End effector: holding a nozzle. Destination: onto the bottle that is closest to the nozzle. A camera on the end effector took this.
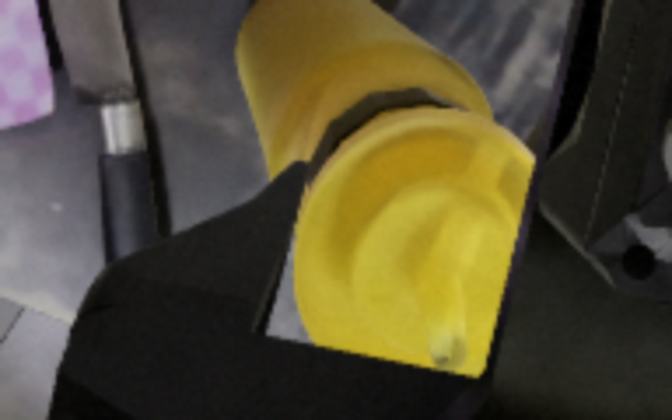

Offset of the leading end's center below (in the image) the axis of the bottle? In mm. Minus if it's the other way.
-4.9
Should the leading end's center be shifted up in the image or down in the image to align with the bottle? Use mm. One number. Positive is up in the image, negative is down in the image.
-4.9
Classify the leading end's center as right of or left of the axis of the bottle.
left
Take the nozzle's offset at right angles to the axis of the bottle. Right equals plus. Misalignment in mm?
-5.9 mm
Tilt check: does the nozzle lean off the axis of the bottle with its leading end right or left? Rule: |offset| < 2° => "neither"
right
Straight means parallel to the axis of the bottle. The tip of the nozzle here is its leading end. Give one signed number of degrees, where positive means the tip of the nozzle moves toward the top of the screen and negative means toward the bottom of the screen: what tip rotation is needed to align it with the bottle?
3.7
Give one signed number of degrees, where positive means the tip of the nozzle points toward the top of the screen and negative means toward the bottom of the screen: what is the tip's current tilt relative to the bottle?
-3.7
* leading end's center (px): (427, 237)
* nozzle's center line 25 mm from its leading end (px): (436, 283)
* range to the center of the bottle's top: 23.8 cm
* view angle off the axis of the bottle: 24.5°
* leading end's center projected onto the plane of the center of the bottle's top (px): (391, 181)
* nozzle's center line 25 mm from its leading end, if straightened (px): (460, 290)
